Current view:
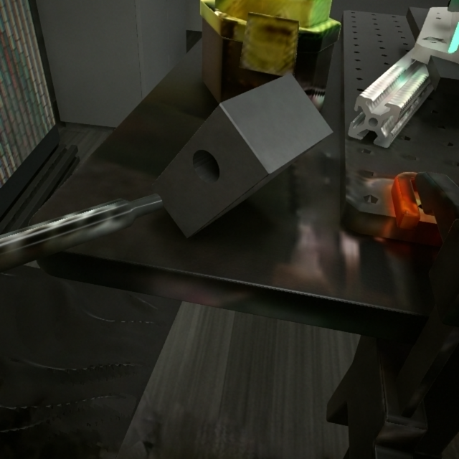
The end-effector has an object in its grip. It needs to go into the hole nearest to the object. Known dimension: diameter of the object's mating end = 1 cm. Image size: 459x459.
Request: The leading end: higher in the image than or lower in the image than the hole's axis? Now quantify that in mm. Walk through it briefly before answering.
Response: Leading end at (158, 201), hole at (205, 166)
Gap along the axis ≈ 28.4 mm
Pushed straight in, it lands at (211, 171)
Its miss has a component of 6.7 px down in the image
Scale that way ≈ 2.57 px/mm
Offset = 6.7 / 2.57 = 2.6 mm
Final answer: Lower, 2.6 mm

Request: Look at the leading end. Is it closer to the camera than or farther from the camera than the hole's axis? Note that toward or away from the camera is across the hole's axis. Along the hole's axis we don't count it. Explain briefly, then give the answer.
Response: Leading end at (158, 201), hole at (205, 166)
Gap along the axis ≈ 28.4 mm
Pushed straight in, it lands at (211, 171)
Its miss has a component of 2.4 px closer to the camera
Scale that way ≈ 1.66 px/mm
Offset = 2.4 / 1.66 = 1.4 mm
Final answer: Closer

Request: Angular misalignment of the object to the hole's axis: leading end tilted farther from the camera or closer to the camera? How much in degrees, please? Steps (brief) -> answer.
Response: If it were straight, the object would be seen about 57° from end-on
It's seen about 63° from end-on
Its tail end leans 63 - 57 = 6° farther from the camera, so its leading end points closer to the camera
Final answer: Closer, 6°

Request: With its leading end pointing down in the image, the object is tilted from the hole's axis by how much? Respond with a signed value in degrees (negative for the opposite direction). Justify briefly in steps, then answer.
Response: Leading end at (158, 201)
30 mm back along its center line: (75, 228)
If it were straight, that would be at (86, 242)
The difference has a component of 17.3 px up in the image
At about 3.27 px/mm, that's 17.3 / 3.27 = 5.3 mm
Its tail end leans asin(5.3 / 30) = 10° that way, so its leading end points down in the image
Final answer: 10

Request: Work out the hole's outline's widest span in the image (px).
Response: 36 px

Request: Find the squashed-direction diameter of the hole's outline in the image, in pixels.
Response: 23 px

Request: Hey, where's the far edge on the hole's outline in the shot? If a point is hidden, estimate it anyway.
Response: (196, 172)

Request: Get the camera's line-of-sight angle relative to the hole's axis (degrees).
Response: 49°

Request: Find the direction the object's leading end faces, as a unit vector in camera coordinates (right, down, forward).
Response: [0.76, -0.32, 0.57]

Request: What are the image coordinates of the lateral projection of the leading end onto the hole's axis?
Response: (152, 196)
